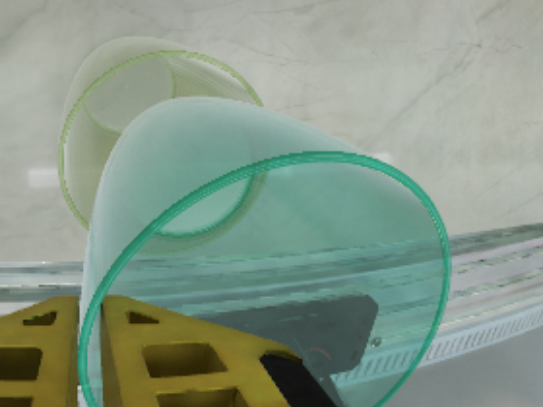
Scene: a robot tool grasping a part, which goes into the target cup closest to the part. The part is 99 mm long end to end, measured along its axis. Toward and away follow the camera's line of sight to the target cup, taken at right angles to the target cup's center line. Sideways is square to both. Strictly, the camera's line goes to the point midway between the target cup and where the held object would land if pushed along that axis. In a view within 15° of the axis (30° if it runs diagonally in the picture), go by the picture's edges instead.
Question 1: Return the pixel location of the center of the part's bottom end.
(183, 168)
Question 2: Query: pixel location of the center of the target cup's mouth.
(169, 162)
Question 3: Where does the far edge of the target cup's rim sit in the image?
(213, 238)
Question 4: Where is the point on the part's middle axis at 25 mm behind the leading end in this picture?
(199, 196)
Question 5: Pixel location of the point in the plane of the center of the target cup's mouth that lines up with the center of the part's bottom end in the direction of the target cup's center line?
(182, 165)
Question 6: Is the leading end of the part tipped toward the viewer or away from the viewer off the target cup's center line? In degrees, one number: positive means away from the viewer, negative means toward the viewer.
+3
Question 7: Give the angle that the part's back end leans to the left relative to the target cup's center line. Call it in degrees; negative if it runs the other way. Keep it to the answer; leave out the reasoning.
0
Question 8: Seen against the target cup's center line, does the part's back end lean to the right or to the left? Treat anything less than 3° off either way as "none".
none
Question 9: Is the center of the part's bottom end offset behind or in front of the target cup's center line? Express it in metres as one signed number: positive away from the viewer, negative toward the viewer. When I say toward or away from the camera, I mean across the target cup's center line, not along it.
+0.0038
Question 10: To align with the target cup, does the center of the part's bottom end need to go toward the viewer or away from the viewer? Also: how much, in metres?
0.0038 m toward
